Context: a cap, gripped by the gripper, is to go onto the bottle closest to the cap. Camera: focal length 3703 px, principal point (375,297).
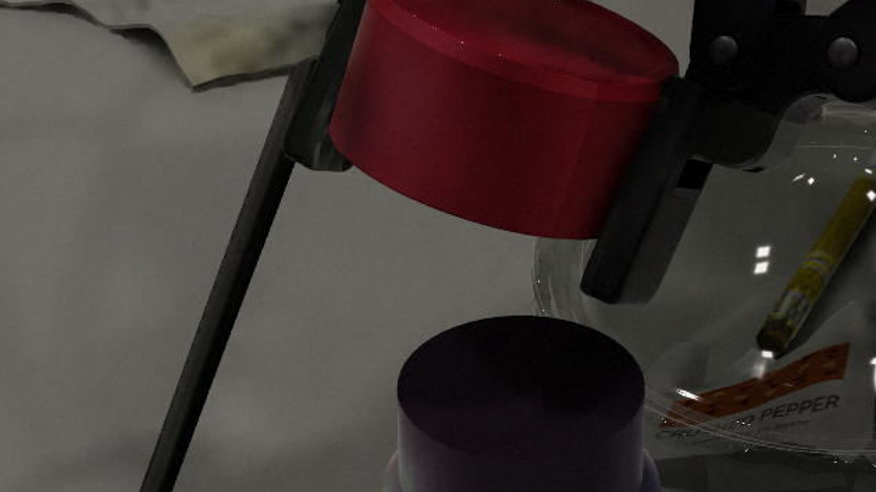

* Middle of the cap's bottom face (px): (482,173)
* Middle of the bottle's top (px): (520,385)
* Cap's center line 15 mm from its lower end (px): (509,89)
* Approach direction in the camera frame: [0.02, 0.82, 0.57]
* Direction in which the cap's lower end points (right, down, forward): [-0.28, 0.89, 0.35]
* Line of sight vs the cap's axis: 72 deg
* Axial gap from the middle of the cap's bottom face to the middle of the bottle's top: 41.5 mm
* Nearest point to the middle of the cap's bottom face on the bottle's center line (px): (520,179)
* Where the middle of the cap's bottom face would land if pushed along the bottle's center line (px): (484,378)
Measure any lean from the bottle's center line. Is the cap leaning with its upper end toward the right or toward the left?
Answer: Its upper end is leaning toward the right.
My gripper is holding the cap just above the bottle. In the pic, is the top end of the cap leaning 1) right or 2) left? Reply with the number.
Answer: 1
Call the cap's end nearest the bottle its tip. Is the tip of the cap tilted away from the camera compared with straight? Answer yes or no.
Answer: no
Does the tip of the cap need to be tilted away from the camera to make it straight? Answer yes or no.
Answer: yes
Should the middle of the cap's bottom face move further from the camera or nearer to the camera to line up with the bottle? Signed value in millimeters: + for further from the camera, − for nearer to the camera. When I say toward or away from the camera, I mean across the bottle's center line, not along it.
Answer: -1.9
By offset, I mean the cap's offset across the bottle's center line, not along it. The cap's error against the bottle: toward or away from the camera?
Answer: Away
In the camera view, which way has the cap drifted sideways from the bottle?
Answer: To the left
